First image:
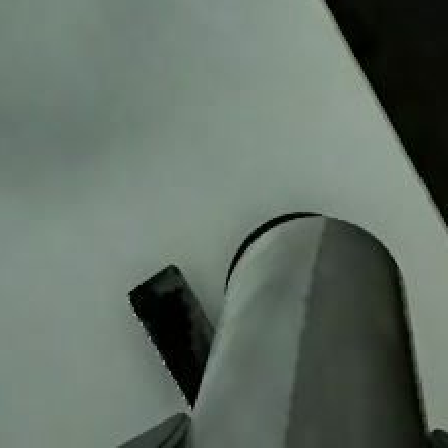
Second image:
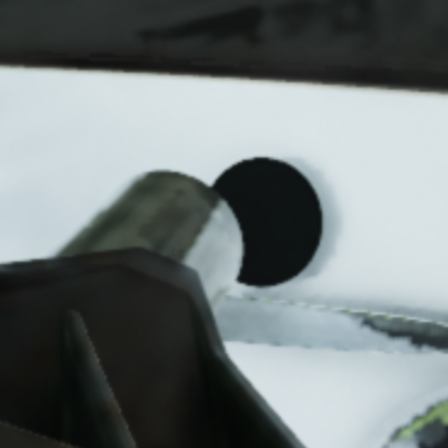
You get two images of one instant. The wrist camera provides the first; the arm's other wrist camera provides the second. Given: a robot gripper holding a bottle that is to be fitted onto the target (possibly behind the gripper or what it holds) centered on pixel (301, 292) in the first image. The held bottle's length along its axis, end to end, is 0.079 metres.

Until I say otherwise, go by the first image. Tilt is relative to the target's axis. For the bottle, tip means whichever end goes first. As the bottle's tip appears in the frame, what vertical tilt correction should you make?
Tip tilted down
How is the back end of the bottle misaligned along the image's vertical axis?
Tilted down
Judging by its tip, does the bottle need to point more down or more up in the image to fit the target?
down
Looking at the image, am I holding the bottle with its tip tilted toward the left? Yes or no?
No
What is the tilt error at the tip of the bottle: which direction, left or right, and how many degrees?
Right, 11°
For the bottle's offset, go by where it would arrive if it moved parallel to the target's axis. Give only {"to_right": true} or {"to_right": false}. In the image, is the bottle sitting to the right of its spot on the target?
{"to_right": false}
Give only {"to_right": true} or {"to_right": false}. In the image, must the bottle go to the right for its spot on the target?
{"to_right": true}
